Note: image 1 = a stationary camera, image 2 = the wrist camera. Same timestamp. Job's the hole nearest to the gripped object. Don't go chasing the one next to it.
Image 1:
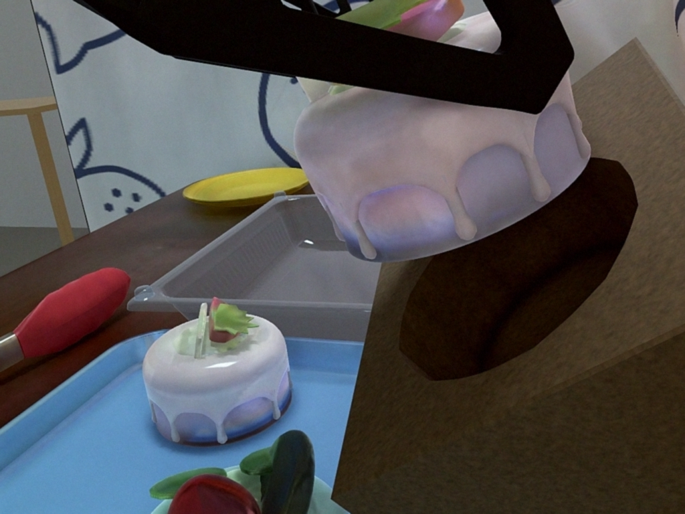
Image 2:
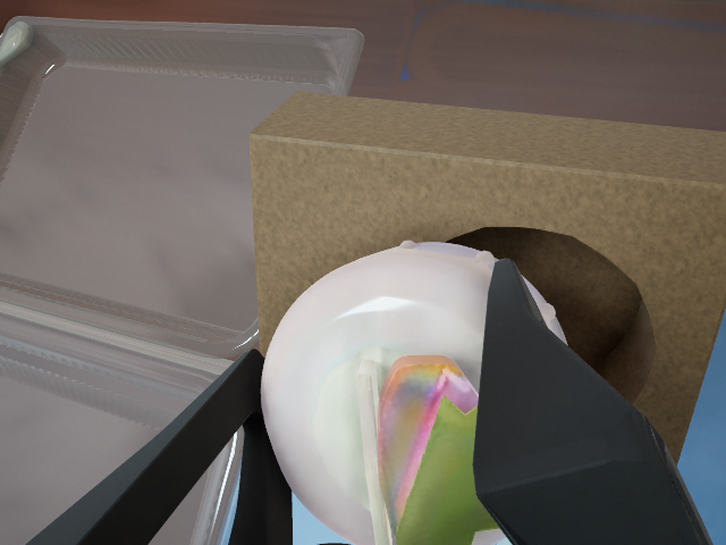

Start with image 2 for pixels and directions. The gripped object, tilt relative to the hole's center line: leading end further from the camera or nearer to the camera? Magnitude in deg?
18 deg further
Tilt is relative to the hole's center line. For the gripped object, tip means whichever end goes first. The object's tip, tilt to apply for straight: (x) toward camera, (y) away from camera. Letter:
x
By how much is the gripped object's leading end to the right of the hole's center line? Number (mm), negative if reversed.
-18.0
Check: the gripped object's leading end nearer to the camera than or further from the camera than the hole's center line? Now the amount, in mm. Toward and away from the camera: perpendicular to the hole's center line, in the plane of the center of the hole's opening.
3.1 mm further
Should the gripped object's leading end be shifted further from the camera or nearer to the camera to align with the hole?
nearer
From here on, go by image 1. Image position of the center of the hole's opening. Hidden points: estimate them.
(503, 262)
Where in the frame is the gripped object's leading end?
(460, 192)
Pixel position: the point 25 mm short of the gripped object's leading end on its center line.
(423, 104)
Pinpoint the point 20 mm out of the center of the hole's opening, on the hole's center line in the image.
(448, 207)
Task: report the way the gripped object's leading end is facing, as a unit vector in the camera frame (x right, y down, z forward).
[0.43, 0.83, 0.35]
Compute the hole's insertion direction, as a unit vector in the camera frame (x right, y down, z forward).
[0.71, 0.64, 0.30]
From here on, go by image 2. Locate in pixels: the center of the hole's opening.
(513, 346)
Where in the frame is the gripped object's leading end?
(435, 373)
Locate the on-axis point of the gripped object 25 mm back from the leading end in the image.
(408, 406)
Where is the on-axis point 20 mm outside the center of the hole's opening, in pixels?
(508, 393)
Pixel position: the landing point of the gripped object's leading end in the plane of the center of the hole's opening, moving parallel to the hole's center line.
(443, 342)
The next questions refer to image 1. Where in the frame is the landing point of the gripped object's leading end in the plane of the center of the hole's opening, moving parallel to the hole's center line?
(494, 227)
